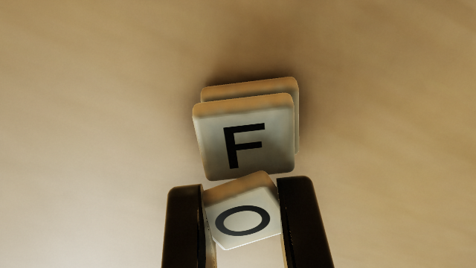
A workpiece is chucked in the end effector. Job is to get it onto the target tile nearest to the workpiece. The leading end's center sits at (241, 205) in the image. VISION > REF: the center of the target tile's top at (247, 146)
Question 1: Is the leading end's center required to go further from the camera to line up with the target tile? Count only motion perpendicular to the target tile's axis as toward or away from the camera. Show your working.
Leading end at (241, 205), target tile at (247, 146)
Gap along the axis ≈ 1.0 mm
Pushed straight on, it lands at (241, 202)
Its miss has a component of 54.1 px further from the camera
Scale that way ≈ 3.29 px/mm
Offset = 54.1 / 3.29 = 16.4 mm
Answer: No
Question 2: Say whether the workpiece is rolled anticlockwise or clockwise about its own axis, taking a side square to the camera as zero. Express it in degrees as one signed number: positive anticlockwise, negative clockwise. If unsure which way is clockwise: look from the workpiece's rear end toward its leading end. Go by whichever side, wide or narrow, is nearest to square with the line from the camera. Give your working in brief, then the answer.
Across its leading end, its midline runs from (203, 218) to (281, 192)
Square to the camera, that would run from (198, 209) to (284, 201)
So it's rolled about 22° anticlockwise
Answer: 22
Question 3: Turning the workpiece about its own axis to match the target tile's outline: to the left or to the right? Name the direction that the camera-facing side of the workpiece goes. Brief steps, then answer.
Across its leading end, its midline runs from (203, 218) to (281, 192)
Matched to the target tile, that would run from (199, 210) to (284, 200)
So it's rolled about 20° to the left
Answer: Right
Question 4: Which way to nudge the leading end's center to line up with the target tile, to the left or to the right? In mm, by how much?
Right, 2.4 mm
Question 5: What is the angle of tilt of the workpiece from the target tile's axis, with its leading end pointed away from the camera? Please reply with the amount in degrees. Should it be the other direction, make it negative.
-3
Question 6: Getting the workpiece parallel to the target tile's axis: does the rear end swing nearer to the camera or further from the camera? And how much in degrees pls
Nearer, 3 deg
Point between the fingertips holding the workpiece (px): (242, 208)
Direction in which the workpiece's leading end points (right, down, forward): [-0.06, -0.70, 0.72]
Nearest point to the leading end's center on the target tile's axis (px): (247, 150)
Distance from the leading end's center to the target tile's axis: 16.6 mm
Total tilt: 3 deg
